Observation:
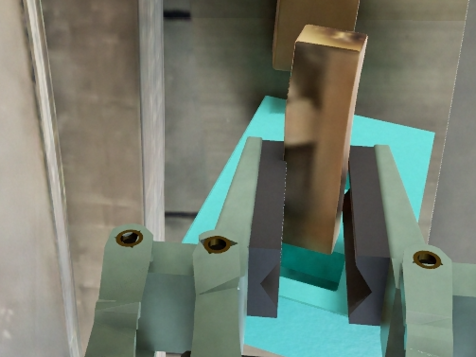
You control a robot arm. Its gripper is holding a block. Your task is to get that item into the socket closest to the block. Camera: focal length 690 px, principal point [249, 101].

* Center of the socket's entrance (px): [307, 263]
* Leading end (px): [310, 239]
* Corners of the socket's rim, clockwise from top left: [281, 236], [347, 254], [336, 292], [266, 272]
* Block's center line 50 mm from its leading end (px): [322, 106]
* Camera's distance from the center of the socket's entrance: 22.3 cm
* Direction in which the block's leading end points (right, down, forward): [-0.01, 0.82, 0.57]
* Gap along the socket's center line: 7.9 mm
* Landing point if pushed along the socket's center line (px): [308, 256]
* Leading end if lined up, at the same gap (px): [310, 245]
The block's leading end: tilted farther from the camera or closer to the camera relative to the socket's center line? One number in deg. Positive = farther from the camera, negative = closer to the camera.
0
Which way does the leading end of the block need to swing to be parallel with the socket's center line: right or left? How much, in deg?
Left, 1°
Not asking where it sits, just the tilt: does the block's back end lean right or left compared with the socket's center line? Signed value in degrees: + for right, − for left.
-1
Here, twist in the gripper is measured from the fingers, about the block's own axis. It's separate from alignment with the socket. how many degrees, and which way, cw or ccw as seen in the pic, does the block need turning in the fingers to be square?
16° ccw
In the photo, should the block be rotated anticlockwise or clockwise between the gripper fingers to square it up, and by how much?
It should be rotated 16° anticlockwise between the fingers.
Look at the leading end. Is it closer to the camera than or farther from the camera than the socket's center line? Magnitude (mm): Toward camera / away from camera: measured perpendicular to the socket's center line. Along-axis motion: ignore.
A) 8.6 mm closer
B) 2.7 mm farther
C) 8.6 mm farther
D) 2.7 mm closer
B
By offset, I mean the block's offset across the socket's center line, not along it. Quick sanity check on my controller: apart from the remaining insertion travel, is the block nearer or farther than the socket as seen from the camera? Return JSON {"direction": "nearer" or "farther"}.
{"direction": "farther"}
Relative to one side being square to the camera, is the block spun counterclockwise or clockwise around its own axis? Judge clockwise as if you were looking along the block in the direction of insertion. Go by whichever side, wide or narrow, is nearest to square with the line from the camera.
Clockwise
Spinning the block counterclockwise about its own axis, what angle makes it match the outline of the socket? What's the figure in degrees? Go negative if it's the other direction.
2
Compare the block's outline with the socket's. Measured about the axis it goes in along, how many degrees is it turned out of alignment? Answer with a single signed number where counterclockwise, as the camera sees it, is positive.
-2 degrees
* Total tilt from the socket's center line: 1°
